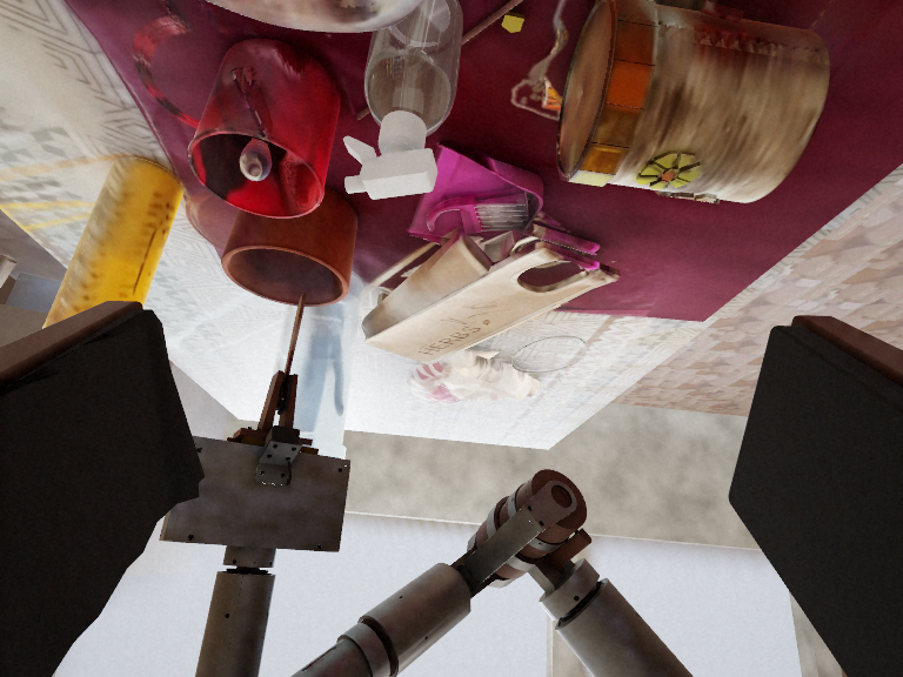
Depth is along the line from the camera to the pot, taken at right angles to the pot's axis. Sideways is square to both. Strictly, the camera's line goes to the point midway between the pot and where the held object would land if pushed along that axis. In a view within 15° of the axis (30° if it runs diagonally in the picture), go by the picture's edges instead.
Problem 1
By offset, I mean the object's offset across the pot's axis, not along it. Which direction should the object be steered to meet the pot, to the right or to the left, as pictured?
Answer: It should be steered to the left.
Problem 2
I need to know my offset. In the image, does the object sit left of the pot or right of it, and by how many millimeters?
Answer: Right of it, 19.6 mm
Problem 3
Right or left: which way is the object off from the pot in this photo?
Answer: It's off to the right.
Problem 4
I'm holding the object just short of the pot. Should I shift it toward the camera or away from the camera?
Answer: I should shift it toward the camera.
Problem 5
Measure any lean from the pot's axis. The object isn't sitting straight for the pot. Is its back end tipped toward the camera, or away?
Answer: Toward
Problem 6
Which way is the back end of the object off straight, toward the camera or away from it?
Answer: Toward the camera, by 4°.
